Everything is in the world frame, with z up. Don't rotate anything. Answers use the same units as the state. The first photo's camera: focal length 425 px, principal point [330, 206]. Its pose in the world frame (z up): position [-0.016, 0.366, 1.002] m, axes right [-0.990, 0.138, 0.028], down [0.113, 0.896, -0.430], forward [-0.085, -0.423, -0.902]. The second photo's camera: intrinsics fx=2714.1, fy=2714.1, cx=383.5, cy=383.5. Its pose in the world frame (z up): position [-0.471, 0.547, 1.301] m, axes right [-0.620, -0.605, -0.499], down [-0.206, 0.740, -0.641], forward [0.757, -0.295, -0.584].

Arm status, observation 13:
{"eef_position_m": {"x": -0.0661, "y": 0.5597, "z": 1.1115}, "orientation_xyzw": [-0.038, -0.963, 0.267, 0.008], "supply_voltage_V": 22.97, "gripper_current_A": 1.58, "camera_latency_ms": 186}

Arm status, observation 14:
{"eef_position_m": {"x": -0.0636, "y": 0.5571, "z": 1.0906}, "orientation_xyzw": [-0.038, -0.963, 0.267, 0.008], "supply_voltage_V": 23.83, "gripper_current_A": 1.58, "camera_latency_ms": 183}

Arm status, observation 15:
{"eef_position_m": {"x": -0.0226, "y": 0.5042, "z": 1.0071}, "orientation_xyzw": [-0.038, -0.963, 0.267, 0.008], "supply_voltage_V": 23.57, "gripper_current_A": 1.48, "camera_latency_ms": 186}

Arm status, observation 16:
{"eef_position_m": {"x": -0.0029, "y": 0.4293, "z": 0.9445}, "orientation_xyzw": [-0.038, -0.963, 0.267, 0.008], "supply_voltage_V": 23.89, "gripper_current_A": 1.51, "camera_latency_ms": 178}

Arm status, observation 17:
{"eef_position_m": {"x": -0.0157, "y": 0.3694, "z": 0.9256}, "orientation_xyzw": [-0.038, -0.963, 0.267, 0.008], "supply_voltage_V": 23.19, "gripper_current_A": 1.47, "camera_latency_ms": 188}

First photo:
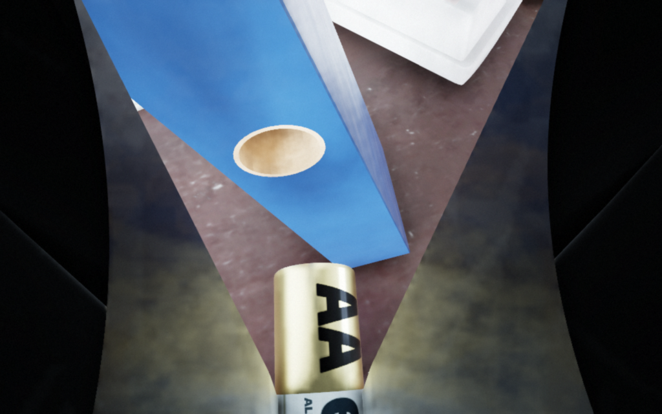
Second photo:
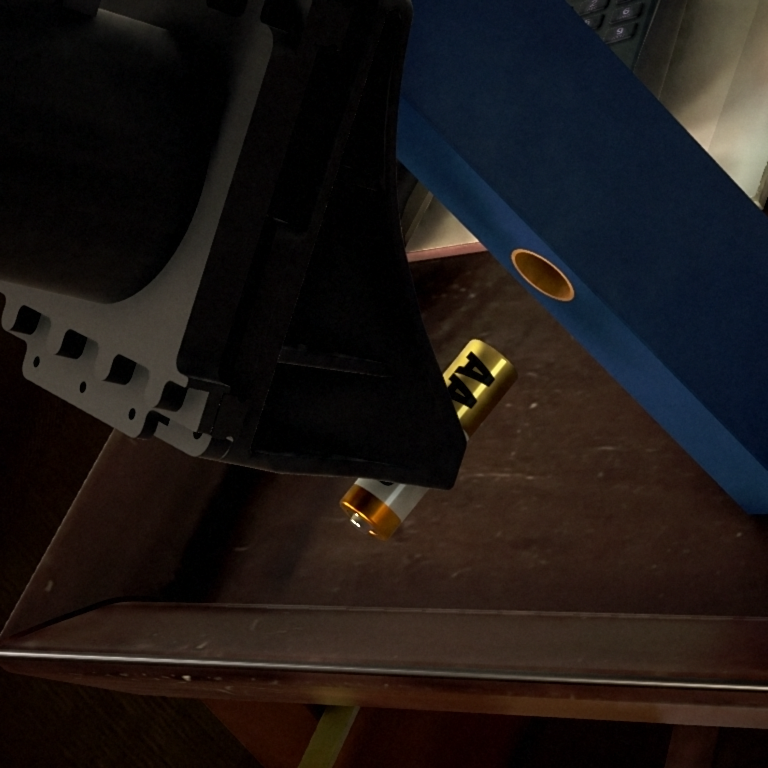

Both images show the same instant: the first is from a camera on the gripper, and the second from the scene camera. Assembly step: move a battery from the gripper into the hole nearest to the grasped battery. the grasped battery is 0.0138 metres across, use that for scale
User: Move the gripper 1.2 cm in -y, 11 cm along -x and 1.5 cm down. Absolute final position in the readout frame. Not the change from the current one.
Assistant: {"x": -0.1257, "y": 0.3574, "z": 0.9106}
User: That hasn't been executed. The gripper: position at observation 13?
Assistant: {"x": -0.0661, "y": 0.5597, "z": 1.1115}
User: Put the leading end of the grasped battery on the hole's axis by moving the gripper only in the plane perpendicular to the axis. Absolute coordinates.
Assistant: {"x": -0.0128, "y": 0.3695, "z": 0.9272}
